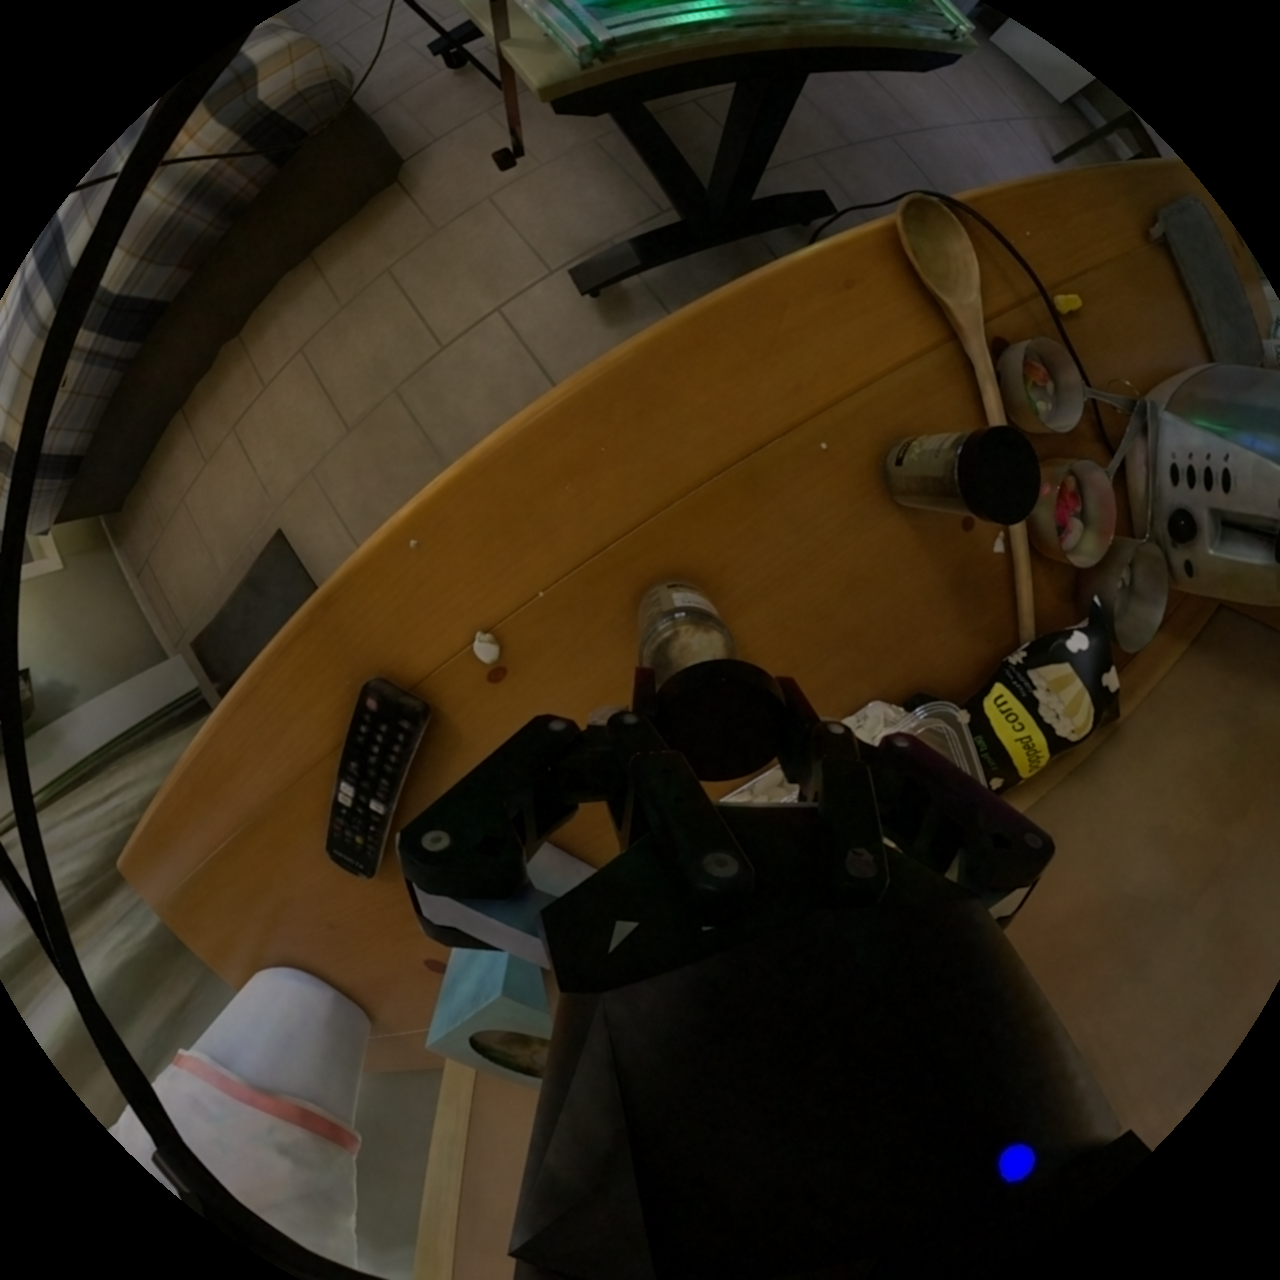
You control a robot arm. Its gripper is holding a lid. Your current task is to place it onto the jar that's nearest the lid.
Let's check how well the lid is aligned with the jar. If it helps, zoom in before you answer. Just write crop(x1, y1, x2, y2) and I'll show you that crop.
crop(570, 570, 800, 800)
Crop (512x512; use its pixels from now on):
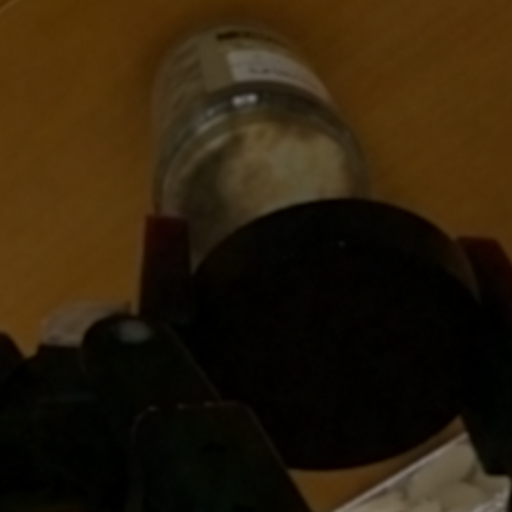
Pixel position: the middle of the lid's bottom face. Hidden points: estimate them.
(329, 319)
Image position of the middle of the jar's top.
(270, 225)
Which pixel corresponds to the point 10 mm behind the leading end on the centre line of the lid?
(336, 367)
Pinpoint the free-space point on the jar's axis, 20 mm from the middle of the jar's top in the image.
(284, 273)
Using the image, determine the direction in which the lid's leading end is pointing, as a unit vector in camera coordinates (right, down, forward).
[0.03, -0.54, 0.84]
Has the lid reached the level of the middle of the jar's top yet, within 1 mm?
no
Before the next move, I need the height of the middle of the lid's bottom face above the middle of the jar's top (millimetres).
30.7 mm
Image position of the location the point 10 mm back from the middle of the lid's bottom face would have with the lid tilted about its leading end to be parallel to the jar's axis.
(341, 352)
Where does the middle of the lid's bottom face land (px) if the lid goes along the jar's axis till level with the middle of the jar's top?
(301, 240)
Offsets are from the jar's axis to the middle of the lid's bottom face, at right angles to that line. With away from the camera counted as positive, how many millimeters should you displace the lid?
-4.4 mm
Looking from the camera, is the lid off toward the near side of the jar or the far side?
Far side
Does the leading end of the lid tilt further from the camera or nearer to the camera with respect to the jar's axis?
nearer
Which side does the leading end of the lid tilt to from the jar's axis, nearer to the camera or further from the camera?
nearer
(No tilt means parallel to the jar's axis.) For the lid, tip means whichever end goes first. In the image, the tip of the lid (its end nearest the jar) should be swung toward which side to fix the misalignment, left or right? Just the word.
left
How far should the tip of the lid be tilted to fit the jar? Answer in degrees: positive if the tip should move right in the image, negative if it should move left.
-7°
